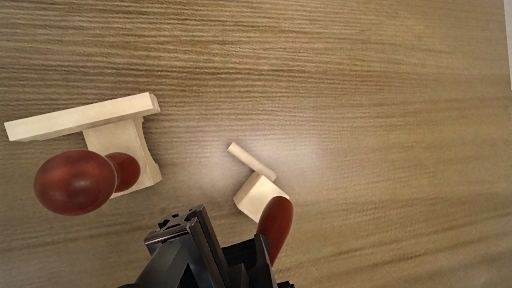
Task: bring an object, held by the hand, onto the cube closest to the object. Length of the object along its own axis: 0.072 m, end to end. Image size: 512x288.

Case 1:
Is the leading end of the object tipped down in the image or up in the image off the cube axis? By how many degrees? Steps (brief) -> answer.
Leading end at (280, 207)
20 mm back along its center line: (274, 225)
If it were straight, that would be at (292, 216)
The difference has a component of 10.4 px down in the image
At about 1.76 px/mm, that's 10.4 / 1.76 = 5.9 mm
Its tail end leans asin(5.9 / 20) = 17° that way, so its leading end points up in the image
Answer: Up, 17°
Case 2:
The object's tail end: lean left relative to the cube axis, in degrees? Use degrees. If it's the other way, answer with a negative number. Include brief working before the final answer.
Leading end at (280, 207)
20 mm back along its center line: (274, 225)
If it were straight, that would be at (292, 216)
The difference has a component of 16.5 px left
At about 1.65 px/mm, that's 16.5 / 1.65 = 10.0 mm
Its tail end leans asin(10.0 / 20) = 30° that way, so its leading end points right
Answer: 30
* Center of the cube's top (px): (264, 202)
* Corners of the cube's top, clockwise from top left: (262, 174), (290, 197), (266, 230), (237, 207)
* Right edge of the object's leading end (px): (293, 210)
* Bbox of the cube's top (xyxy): [237, 174, 290, 230]
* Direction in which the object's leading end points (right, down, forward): [0.30, -0.27, 0.92]
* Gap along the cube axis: 19.4 mm
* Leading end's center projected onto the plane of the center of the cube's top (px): (271, 200)
